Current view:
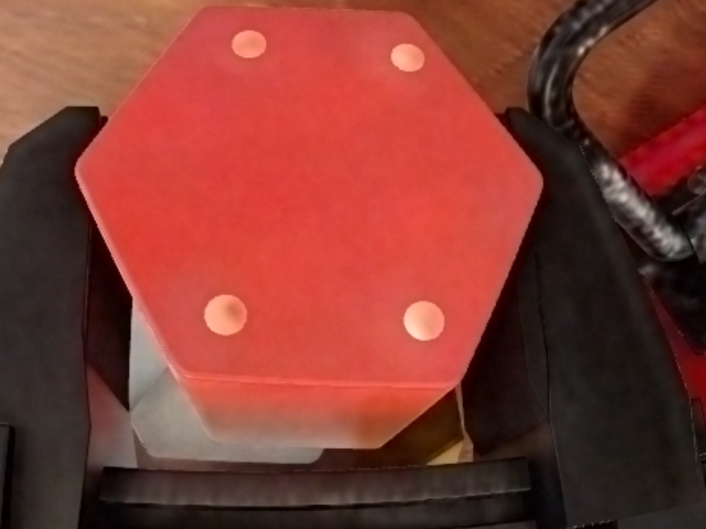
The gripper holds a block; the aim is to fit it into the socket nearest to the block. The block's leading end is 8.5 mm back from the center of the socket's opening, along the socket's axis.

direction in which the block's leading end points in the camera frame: [-0.06, 0.56, 0.83]
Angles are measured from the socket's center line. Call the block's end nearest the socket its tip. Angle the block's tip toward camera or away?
toward
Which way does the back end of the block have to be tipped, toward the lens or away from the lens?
Away from the lens
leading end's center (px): (294, 311)
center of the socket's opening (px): (235, 343)
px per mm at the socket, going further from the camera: 5.7
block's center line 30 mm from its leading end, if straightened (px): (277, 146)
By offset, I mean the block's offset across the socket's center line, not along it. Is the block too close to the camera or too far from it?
Too close
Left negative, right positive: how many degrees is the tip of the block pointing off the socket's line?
-3°
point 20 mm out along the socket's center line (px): (216, 256)
